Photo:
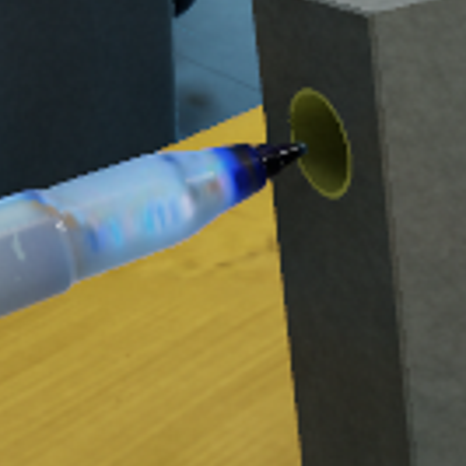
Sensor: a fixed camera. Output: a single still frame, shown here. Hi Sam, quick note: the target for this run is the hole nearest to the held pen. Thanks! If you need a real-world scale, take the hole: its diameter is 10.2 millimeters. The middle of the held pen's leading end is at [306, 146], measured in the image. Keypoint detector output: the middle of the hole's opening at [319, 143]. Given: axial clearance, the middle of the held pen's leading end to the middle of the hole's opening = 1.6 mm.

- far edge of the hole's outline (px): [296, 149]
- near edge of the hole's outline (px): [344, 136]
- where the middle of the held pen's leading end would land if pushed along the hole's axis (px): [319, 143]
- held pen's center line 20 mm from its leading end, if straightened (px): [125, 194]

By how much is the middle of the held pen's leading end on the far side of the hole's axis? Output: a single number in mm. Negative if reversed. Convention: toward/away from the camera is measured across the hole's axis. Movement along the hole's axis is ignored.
-0.1

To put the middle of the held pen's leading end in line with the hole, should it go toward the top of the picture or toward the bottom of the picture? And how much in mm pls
0.0 mm

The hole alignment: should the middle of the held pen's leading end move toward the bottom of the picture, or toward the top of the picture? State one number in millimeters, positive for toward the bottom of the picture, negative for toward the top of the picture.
0.0
